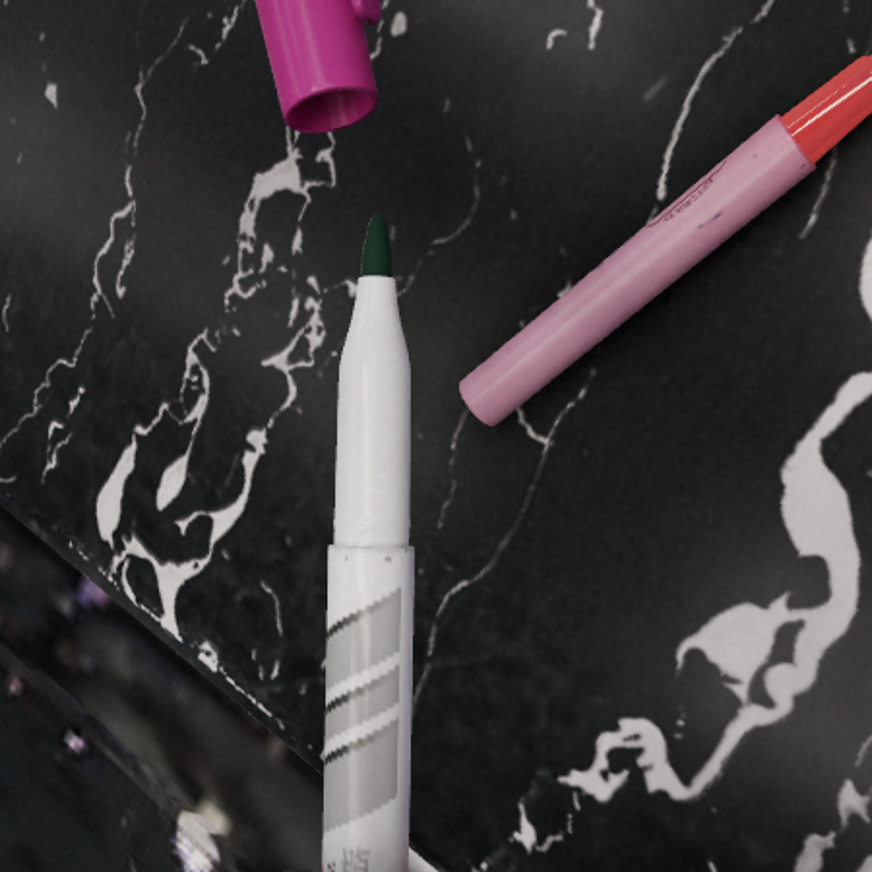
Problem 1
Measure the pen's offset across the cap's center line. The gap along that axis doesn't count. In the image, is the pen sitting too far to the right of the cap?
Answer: Yes
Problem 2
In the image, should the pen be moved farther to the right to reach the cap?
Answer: No
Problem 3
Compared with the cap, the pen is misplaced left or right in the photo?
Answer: Right
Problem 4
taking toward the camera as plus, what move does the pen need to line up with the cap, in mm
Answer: -2.4 mm
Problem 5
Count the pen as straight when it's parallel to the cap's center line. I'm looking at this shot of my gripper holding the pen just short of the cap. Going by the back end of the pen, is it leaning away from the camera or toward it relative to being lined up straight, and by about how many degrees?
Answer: Away from the camera, 7°
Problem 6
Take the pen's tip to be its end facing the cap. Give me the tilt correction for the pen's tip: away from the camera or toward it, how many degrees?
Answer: Away from the camera, 7°
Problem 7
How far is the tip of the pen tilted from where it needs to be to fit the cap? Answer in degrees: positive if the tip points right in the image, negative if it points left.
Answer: +15°
